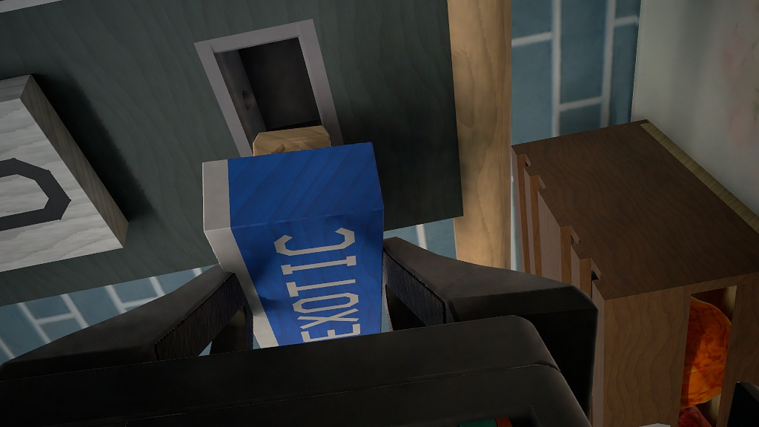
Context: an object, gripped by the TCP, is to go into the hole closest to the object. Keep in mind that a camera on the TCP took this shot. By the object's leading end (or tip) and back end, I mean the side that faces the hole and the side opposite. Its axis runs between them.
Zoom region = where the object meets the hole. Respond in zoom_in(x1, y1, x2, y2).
zoom_in(100, 0, 490, 390)
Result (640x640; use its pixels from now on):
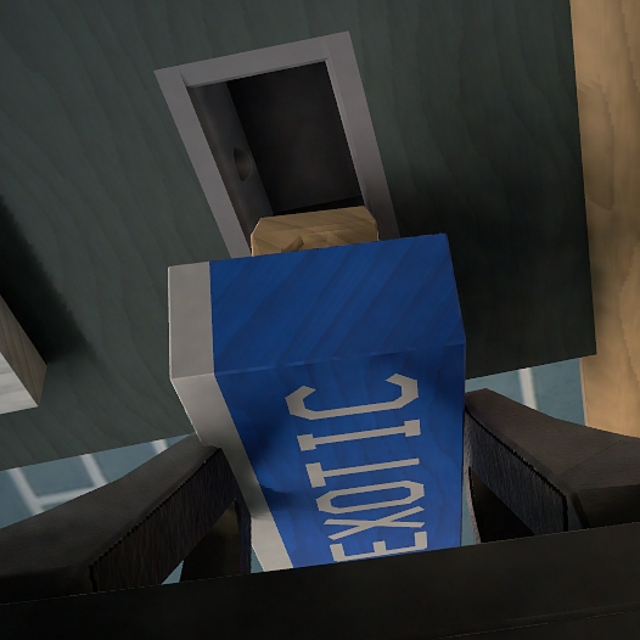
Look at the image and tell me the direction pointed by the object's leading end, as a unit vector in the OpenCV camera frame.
[-0.15, -0.86, 0.49]
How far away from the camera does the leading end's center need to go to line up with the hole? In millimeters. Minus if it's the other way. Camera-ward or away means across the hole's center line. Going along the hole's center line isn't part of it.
-12.9
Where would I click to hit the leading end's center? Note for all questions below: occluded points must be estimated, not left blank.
(325, 281)
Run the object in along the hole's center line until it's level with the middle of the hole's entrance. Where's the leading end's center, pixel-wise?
(323, 251)
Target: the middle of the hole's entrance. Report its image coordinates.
(296, 189)
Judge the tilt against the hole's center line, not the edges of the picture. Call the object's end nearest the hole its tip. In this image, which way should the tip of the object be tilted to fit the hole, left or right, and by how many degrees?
Right, 2.3 degrees
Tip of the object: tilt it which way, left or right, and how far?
2.3° to the right
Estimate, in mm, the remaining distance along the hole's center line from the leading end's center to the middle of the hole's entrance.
7.4 mm
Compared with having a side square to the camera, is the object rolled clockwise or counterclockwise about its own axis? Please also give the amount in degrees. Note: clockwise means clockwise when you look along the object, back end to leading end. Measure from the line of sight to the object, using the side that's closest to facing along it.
Counterclockwise, 2.5°
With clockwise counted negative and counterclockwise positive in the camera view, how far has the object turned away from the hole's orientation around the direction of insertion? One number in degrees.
-6.9°
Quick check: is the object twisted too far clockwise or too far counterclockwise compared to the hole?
clockwise
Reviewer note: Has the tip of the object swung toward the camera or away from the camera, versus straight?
The tip has swung 13.5° toward the camera.
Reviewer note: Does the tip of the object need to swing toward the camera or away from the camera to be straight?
The tip needs to swing 13.5° away from the camera.
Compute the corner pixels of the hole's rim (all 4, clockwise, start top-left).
(189, 88), (328, 60), (386, 274), (271, 297)
